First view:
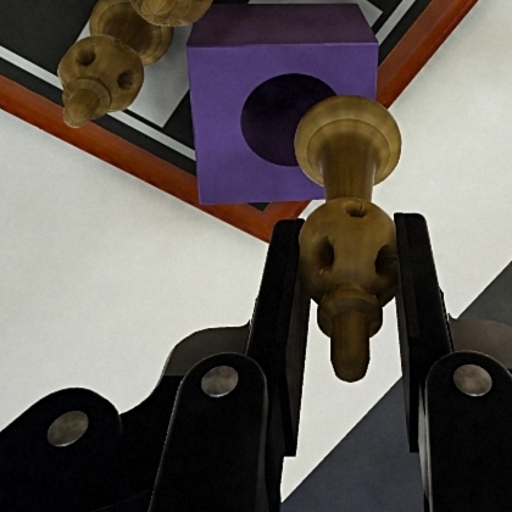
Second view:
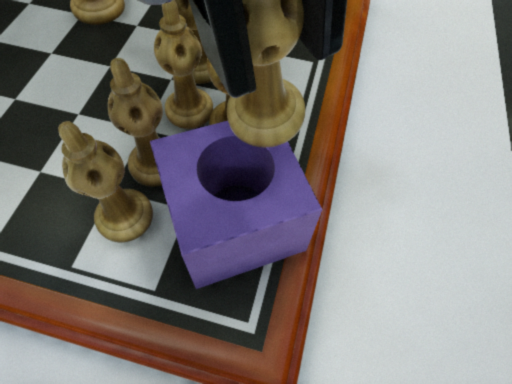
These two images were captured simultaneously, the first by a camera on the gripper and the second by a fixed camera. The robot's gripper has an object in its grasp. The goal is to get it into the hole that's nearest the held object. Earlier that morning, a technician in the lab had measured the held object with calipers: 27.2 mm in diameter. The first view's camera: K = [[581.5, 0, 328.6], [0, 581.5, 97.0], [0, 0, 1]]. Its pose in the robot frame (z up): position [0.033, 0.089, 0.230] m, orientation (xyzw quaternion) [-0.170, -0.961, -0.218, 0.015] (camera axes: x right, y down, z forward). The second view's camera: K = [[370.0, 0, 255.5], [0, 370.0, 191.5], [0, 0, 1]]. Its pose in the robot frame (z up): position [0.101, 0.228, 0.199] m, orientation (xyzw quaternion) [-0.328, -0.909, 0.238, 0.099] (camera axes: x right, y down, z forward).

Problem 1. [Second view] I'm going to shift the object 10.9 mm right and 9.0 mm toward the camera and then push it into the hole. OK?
No. That move goes the wrong way. Tilt the object's rear end 5° right and 7° away from the camera, pivoting on its leading end. Shift the object 10.9 mm left and 9.0 mm toward the camera. Then push it straight in.
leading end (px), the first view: (347, 138)
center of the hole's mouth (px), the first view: (293, 121)
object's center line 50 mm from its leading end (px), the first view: (349, 286)
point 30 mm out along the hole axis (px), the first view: (298, 177)
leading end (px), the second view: (266, 115)
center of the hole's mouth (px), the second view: (235, 166)
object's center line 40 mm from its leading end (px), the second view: (259, 24)
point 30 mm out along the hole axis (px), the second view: (233, 114)
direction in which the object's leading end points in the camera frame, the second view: [0.07, 0.39, 0.92]
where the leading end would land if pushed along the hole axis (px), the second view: (263, 148)
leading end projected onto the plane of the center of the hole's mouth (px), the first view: (339, 106)
